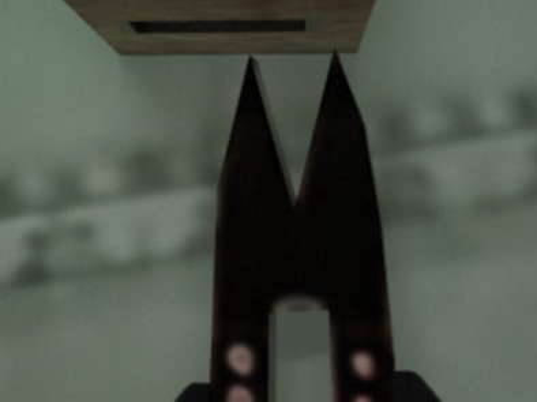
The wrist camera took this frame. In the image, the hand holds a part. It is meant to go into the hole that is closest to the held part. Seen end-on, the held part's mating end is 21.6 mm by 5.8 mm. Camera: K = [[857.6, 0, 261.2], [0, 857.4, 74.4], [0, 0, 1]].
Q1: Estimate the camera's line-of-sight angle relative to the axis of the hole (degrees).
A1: 77
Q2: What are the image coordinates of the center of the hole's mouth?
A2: (218, 26)
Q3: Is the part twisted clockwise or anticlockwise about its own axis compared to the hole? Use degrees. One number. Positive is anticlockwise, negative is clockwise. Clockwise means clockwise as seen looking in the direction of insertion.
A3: +8
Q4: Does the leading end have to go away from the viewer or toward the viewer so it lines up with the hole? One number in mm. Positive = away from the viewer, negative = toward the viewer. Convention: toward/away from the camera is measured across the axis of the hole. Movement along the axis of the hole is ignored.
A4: -2.4
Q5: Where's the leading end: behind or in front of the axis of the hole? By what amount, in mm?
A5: 2.4 mm behind
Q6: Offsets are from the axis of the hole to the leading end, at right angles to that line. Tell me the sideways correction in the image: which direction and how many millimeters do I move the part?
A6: Left, 10.2 mm
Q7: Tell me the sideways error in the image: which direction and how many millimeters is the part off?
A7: Right, 10.2 mm
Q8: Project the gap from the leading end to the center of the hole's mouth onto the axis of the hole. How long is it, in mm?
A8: 3.1 mm
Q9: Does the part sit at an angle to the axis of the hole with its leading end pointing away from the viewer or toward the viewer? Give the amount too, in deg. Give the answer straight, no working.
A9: 1° toward
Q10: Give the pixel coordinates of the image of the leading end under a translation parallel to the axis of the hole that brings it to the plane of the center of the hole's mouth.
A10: (295, 30)
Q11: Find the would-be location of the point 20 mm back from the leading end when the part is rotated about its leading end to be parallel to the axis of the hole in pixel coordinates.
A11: (296, 205)
